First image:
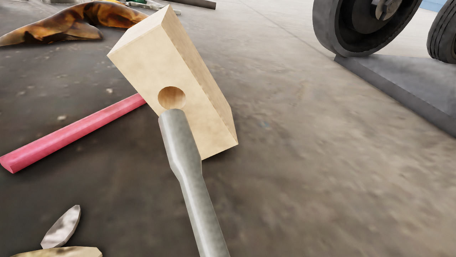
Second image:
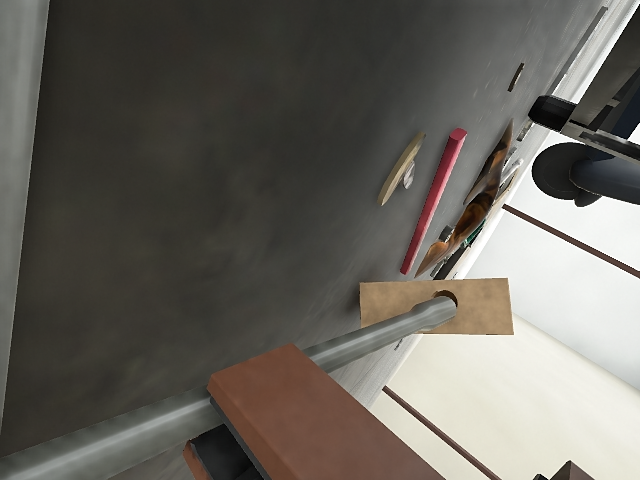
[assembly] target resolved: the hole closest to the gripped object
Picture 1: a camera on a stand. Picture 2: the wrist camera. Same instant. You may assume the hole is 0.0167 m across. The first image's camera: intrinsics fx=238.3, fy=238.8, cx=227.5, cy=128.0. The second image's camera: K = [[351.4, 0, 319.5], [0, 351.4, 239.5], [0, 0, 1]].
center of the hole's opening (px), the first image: [172, 98]
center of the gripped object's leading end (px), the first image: [172, 118]
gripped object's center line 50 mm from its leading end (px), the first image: [200, 208]
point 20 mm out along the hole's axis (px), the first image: [169, 117]
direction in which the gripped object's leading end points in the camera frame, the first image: [-0.36, -0.75, 0.56]
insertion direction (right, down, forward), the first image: [-0.11, -0.61, 0.79]
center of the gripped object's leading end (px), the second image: [444, 308]
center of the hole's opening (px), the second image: [443, 302]
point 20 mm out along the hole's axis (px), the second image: [442, 303]
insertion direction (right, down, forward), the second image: [0.35, 0.15, 0.92]
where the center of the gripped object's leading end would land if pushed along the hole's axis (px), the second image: [445, 307]
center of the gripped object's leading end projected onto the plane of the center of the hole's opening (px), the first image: [175, 96]

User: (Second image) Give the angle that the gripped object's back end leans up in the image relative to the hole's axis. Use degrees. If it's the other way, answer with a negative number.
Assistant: -7

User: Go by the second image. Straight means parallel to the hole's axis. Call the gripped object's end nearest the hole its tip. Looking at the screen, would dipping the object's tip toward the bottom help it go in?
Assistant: Yes

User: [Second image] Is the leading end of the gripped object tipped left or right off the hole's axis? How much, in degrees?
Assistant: right, 20°

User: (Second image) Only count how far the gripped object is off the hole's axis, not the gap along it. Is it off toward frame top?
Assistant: No

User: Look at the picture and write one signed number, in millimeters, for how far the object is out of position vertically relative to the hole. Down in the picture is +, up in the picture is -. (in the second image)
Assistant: +3 mm

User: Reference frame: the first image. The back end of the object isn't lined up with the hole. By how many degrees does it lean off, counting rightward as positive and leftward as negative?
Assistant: +19°

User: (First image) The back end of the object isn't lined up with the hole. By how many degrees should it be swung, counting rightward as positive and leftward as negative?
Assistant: -19°
